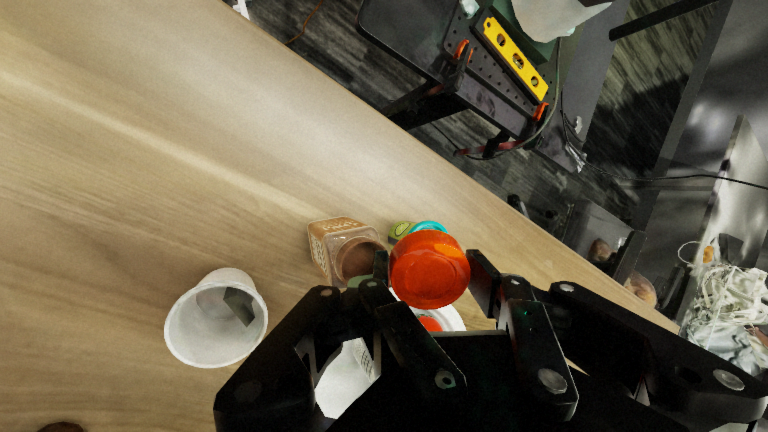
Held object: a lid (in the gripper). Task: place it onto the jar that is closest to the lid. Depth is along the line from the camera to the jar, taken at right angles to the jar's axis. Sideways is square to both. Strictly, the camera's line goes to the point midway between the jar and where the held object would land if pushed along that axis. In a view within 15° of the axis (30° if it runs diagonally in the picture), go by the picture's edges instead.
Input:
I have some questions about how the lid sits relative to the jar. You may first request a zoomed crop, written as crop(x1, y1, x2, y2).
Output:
crop(300, 180, 520, 400)
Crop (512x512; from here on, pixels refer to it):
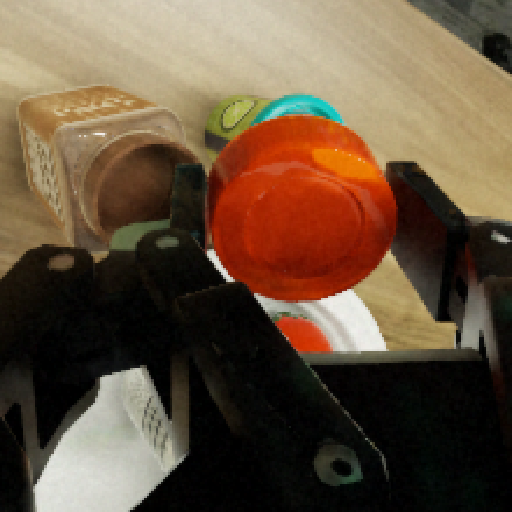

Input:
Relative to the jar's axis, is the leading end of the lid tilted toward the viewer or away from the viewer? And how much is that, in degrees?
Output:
away, 10 deg

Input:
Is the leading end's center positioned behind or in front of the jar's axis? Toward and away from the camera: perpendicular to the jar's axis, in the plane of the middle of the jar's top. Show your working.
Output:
Leading end at (293, 193), jar at (152, 200)
Gap along the axis ≈ 41.6 mm
Pushed straight on, it lands at (219, 158)
Its miss has a component of 36.0 px away from the viewer
Scale that way ≈ 2.94 px/mm
Offset = 36.0 / 2.94 = 12.2 mm
=> behind

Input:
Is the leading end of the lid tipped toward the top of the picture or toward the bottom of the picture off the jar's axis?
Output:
up

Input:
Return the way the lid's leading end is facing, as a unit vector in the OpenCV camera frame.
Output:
[-0.04, -0.38, 0.92]

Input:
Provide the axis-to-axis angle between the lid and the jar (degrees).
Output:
27 deg

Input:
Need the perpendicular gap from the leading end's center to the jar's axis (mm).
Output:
24.2 mm
